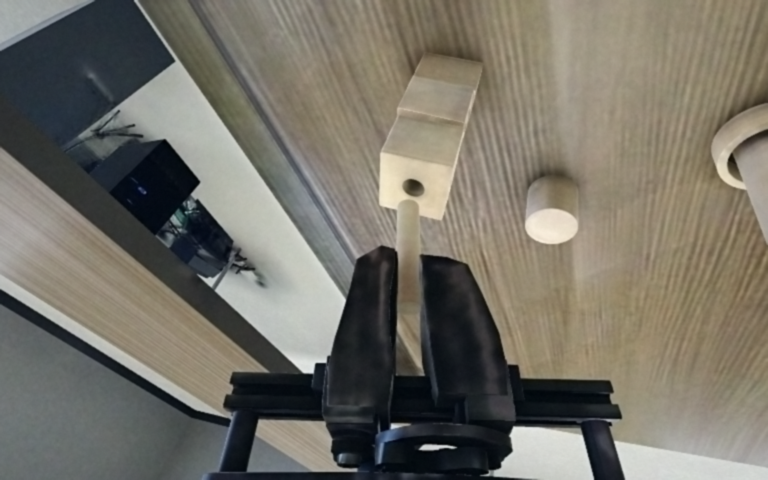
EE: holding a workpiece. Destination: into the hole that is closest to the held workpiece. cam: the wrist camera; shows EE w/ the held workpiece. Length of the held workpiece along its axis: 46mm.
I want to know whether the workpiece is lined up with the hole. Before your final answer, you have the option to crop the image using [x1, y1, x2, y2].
[350, 160, 470, 280]
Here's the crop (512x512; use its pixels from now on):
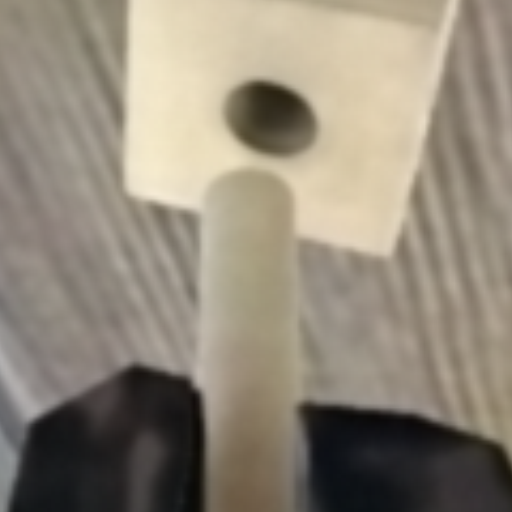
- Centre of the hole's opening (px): [270, 120]
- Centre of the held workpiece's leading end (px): [248, 199]
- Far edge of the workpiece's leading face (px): [237, 231]
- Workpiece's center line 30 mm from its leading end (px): [249, 459]
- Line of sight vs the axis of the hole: 44 degrees
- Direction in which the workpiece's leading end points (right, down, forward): [0.03, -0.76, 0.65]
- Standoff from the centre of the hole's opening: 11.2 mm
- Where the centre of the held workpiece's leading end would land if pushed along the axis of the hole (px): [276, 118]
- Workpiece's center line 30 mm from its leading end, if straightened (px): [158, 453]
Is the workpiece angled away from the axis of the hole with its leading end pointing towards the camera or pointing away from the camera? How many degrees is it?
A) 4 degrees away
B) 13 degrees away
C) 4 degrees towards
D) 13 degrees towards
A
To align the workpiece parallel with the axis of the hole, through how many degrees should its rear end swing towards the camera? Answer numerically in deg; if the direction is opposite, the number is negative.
-4
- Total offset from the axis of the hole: 0.7 mm
